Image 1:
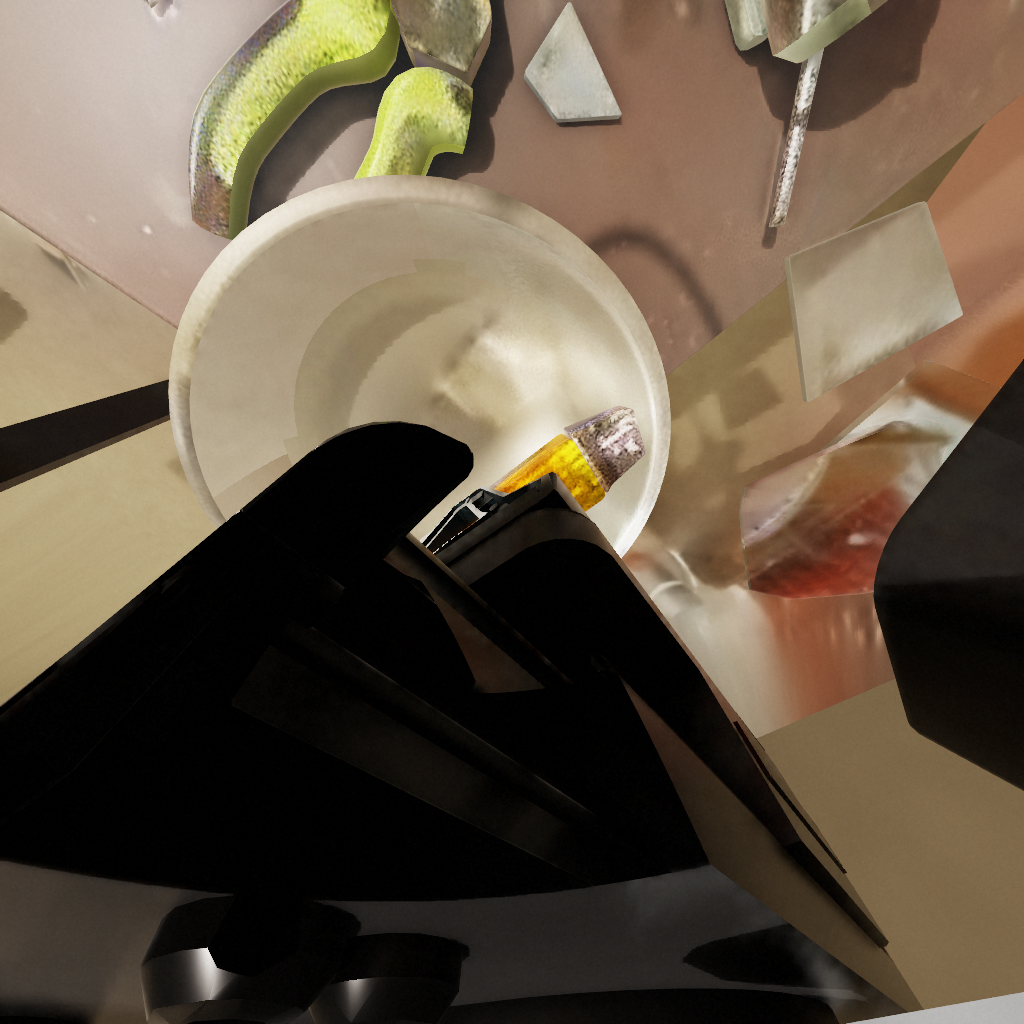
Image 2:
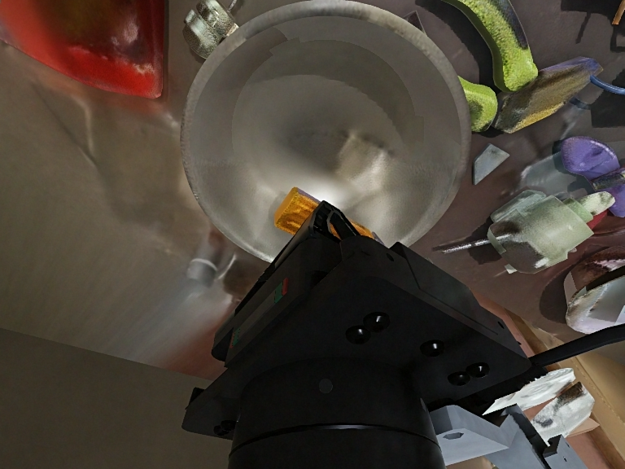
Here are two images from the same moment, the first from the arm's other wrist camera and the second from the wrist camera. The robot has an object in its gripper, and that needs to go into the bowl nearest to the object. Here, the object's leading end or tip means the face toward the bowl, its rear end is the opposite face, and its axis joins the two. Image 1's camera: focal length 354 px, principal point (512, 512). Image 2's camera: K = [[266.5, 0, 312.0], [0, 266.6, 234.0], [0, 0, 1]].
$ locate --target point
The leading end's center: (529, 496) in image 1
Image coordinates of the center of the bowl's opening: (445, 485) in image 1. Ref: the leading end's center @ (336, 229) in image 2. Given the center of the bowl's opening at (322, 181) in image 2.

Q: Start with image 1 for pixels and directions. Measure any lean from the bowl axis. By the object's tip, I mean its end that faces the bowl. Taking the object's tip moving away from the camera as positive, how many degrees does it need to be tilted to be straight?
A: -10°
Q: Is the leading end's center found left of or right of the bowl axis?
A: right
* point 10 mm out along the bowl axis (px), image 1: (443, 498)
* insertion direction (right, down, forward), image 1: [-0.10, -0.53, 0.85]
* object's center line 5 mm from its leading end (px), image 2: (337, 234)
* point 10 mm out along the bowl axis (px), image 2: (322, 190)
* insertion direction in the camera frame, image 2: [0.03, -0.65, 0.76]
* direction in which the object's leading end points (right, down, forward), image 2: [-0.14, -0.61, 0.78]
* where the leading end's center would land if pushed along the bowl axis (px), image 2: (335, 218)
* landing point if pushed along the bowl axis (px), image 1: (525, 480)
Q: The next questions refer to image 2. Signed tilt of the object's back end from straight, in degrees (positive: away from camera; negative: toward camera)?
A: -2°
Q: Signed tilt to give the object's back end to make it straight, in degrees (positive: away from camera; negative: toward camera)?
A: +2°
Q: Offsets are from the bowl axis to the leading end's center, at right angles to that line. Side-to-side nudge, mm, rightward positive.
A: -7.5 mm
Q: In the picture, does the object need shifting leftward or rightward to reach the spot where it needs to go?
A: It needs shifting leftward.
